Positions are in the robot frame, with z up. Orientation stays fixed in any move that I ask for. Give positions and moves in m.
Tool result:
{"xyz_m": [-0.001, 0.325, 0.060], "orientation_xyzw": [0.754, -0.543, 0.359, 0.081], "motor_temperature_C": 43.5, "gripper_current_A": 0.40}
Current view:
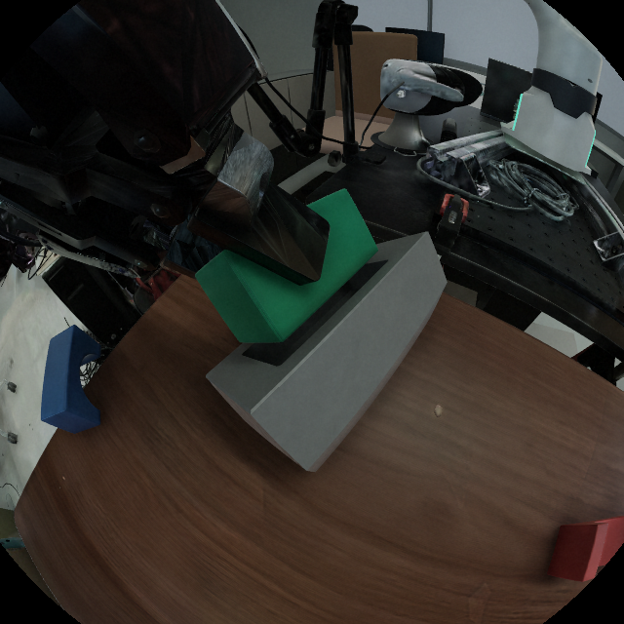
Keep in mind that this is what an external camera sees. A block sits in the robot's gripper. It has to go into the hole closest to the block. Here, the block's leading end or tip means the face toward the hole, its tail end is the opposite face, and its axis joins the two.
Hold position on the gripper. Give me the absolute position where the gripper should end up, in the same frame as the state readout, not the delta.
[-0.001, 0.325, 0.060]
